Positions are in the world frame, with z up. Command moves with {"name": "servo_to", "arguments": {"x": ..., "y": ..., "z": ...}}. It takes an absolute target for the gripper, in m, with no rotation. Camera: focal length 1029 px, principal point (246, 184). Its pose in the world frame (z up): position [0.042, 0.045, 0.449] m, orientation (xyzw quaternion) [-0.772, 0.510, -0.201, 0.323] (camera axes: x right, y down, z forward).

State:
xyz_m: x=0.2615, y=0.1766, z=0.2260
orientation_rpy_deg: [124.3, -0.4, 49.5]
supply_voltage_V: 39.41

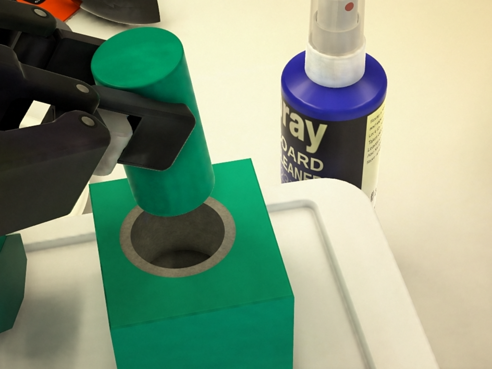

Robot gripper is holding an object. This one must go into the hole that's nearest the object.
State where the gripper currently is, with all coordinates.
x=0.2615, y=0.1766, z=0.2260
